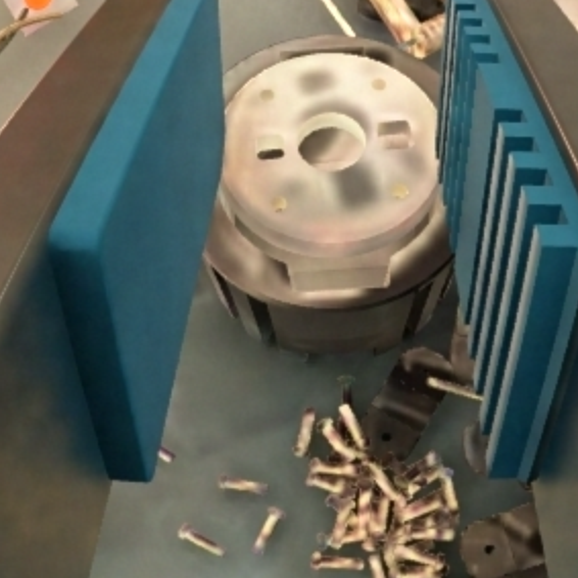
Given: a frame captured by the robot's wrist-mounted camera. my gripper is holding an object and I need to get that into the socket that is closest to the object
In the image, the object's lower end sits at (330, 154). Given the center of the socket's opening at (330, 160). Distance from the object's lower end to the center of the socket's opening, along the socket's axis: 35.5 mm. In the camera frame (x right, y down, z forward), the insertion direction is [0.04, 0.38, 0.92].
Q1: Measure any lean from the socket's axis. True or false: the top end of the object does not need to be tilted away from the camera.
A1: True

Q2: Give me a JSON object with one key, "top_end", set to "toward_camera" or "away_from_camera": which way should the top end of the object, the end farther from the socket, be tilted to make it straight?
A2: {"top_end": "toward_camera"}

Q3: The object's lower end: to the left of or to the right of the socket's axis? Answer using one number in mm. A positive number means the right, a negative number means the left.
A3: 0.0

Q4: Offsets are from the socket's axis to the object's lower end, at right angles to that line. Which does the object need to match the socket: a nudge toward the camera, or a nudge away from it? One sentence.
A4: It needs a nudge away from the camera.

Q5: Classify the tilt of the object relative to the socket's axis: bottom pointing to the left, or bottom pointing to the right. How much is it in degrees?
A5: Left, 1 degree

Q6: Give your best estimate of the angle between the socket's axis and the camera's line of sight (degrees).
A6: 27 degrees

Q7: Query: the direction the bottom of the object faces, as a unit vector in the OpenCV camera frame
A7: [0.03, 0.47, 0.88]

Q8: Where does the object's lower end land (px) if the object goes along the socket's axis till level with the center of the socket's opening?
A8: (332, 261)
